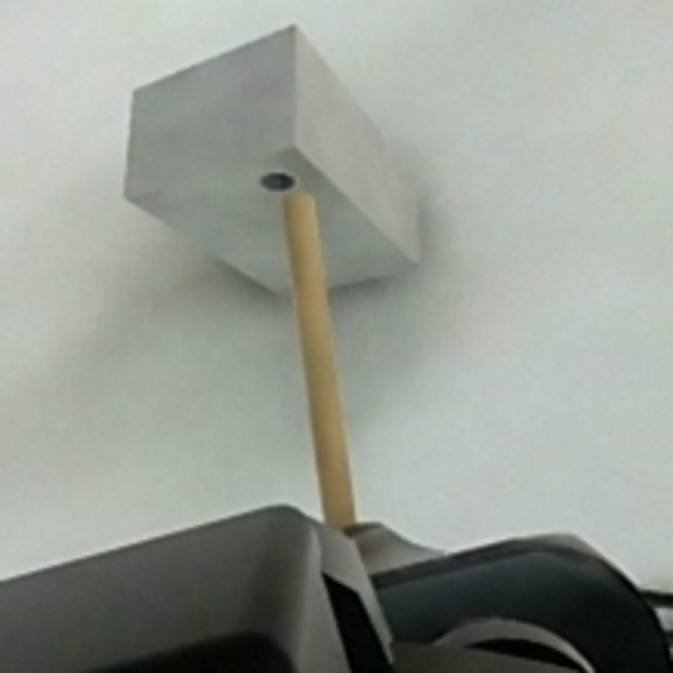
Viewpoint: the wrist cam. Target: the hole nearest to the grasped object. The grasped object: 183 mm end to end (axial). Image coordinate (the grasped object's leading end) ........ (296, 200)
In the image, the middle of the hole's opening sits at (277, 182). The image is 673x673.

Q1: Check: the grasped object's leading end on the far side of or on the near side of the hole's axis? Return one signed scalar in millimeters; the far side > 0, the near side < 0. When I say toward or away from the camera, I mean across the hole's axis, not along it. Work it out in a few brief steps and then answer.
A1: Leading end at (296, 200), hole at (277, 182)
Gap along the axis ≈ 6.9 mm
Pushed straight in, it lands at (296, 171)
Its miss has a component of 11.0 px to the near side
Scale that way ≈ 2.48 px/mm
Offset = 11.0 / 2.48 = 4.4 mm
Final answer: -4.4
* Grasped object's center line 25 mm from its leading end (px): (312, 314)
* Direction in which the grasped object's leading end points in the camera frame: [-0.12, -0.93, 0.34]
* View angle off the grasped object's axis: 61°
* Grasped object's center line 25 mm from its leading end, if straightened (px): (296, 316)
